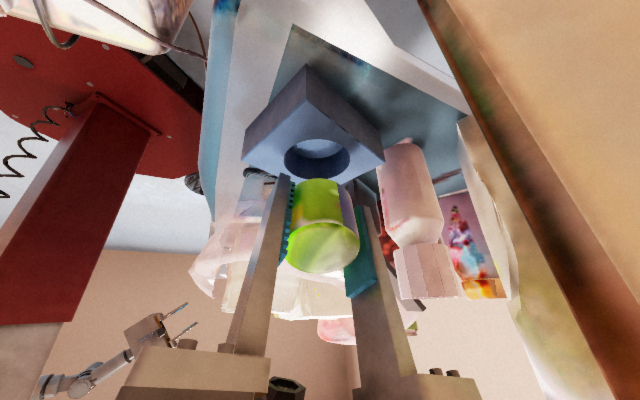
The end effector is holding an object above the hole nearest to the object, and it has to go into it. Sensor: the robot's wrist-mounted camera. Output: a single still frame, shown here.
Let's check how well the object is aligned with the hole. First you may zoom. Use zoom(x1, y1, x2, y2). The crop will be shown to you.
zoom(190, 70, 400, 280)
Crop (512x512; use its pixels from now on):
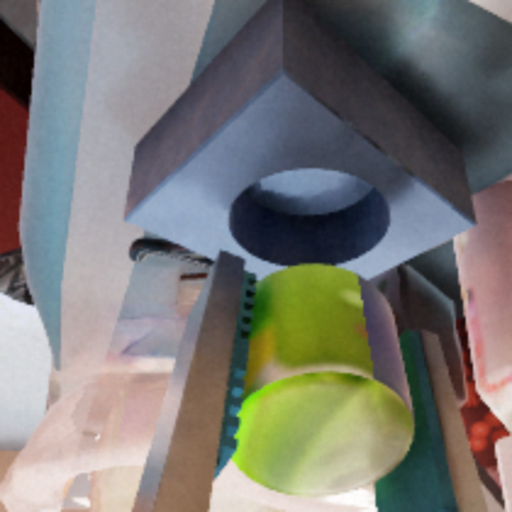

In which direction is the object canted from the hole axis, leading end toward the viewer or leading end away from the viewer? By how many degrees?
Away, 27°

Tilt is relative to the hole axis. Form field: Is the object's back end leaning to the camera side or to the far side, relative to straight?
The back end leans 27° to the camera side.

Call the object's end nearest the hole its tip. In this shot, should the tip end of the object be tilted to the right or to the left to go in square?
It should be tilted to the right.

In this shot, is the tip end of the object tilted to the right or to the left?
It's tilted to the left.

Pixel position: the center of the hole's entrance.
[309, 225]

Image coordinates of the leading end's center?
[311, 333]

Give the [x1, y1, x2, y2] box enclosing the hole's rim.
[228, 169, 390, 268]

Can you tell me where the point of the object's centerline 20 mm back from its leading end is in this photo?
[316, 391]

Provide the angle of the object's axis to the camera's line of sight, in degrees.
38°

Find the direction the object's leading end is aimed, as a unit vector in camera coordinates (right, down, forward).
[-0.06, -0.59, 0.80]

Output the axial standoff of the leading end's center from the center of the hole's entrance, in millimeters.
32 mm

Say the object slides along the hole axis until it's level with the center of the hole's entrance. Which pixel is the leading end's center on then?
[308, 227]

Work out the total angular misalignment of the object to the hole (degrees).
27°
